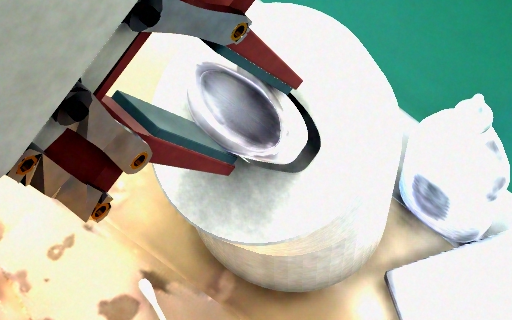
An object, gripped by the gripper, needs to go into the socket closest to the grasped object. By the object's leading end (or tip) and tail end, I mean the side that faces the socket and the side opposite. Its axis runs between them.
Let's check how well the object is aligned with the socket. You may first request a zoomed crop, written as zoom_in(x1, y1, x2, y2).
zoom_in(150, 20, 380, 250)
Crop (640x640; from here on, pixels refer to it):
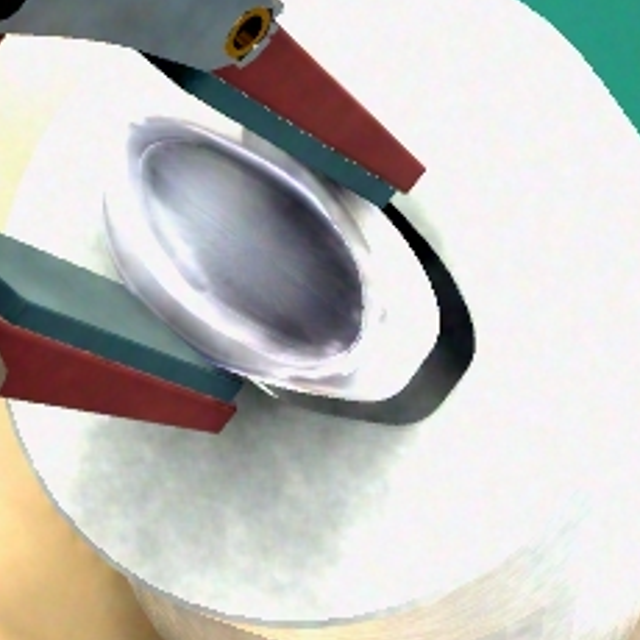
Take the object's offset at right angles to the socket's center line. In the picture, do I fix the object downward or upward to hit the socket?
Fix it downward in the picture.
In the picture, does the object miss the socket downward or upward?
It misses upward in the picture.
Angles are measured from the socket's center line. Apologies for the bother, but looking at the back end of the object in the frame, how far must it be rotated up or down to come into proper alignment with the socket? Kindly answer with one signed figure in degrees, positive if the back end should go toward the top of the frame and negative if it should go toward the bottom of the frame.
+2°
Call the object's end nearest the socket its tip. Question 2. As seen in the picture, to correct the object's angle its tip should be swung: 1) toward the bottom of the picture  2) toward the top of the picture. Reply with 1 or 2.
1
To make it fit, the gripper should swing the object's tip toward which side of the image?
Left
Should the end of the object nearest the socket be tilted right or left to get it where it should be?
left
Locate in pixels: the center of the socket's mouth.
x=310, y=281
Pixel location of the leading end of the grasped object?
x=283, y=262
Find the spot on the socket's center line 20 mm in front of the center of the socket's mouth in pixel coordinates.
x=258, y=241
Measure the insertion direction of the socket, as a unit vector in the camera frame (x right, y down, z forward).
[0.32, 0.20, 0.93]
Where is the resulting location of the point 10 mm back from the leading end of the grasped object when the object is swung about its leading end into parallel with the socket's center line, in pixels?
x=256, y=242
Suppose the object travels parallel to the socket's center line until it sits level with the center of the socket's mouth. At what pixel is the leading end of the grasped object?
x=297, y=273
